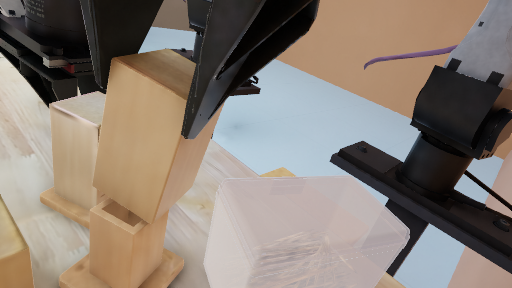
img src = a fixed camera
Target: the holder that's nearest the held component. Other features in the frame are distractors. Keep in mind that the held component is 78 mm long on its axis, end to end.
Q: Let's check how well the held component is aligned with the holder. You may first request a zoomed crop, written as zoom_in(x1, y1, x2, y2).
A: zoom_in(20, 18, 290, 288)
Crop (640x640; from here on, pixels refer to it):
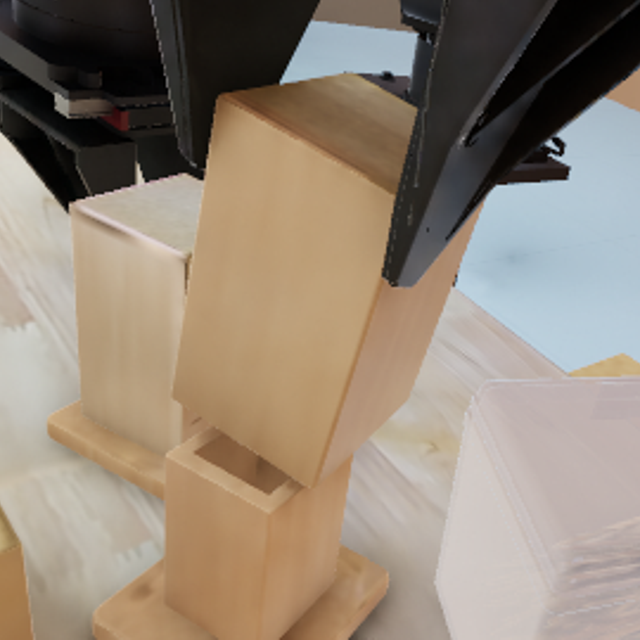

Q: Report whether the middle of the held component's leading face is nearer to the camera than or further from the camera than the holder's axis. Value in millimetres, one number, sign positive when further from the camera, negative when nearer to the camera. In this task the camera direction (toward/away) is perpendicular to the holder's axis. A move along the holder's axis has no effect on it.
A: 11.7

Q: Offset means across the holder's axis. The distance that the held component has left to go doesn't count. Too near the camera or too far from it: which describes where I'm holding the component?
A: Too far from it.

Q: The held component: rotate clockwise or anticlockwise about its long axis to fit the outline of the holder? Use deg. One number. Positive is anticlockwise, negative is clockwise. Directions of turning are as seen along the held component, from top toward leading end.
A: -3

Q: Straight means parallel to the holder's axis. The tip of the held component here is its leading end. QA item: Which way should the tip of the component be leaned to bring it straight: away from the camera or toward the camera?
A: The tip should be leaned 7° toward the camera.

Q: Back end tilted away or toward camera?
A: toward

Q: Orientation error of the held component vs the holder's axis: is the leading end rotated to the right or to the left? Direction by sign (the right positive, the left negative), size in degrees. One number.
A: -6

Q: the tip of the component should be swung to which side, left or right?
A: right

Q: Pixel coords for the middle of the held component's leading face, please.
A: (299, 398)

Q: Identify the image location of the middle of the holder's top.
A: (265, 448)

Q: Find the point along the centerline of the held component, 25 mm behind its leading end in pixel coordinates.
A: (319, 324)

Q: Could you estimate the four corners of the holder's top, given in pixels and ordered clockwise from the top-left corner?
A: (161, 454), (260, 393), (357, 443), (270, 515)

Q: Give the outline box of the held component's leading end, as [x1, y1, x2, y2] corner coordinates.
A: [166, 323, 410, 492]

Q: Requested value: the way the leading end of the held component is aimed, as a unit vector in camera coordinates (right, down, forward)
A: [-0.38, 0.78, 0.49]

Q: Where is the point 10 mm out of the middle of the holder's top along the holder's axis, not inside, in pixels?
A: (267, 416)

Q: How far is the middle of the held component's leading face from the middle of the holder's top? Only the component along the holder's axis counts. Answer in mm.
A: 7.0 mm

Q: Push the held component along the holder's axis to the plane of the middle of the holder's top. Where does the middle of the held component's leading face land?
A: (296, 419)

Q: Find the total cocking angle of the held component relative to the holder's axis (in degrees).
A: 10
